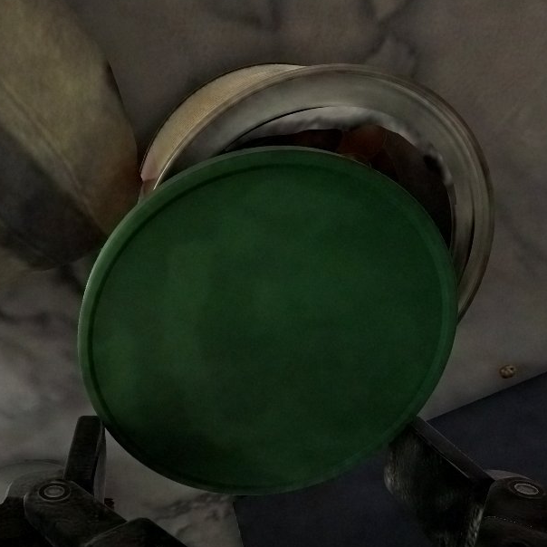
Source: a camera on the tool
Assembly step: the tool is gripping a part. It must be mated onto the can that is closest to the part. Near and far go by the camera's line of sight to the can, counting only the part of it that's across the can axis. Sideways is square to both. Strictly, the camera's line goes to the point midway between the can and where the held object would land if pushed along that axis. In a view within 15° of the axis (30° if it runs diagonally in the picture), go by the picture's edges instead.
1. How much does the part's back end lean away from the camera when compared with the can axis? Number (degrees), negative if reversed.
-1

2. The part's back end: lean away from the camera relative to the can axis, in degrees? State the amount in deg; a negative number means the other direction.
-1

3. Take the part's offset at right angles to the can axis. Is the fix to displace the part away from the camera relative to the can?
No
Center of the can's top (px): [312, 268]
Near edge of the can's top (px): [220, 103]
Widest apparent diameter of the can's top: 384 px
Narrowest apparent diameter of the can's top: 326 px
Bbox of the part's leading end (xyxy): [79, 145, 445, 480]
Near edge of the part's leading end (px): [160, 184]
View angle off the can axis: 26°
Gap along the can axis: 1 mm
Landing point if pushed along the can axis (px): [260, 337]
